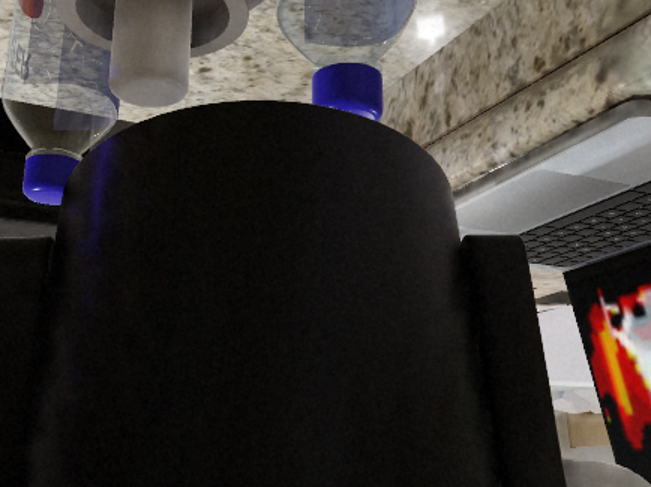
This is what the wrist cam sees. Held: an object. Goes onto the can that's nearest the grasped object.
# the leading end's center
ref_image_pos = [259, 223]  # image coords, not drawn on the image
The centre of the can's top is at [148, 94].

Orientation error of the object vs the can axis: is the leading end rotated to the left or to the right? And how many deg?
0°

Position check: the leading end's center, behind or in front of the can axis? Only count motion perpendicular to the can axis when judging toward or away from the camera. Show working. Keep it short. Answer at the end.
Leading end at [259, 223], can at [148, 94]
Gap along the axis ≈ 22.7 mm
Pushed straight on, it lands at [260, 72]
Its miss has a component of 27.1 px toward the viewer
Scale that way ≈ 3.06 px/mm
Offset = 27.1 / 3.06 = 8.9 mm
Answer: in front

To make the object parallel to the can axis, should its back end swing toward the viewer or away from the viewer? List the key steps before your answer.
If it were straight, the object would be seen about 73° from end-on
It's seen about 58° from end-on
Its back end leans 73 - 58 = 15° toward the viewer, so its leading end points away from the viewer
Answer: away
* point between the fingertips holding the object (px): [259, 243]
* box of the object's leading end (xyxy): [61, 98, 452, 308]
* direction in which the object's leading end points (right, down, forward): [-0.03, -0.81, 0.59]
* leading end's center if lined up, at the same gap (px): [139, 238]
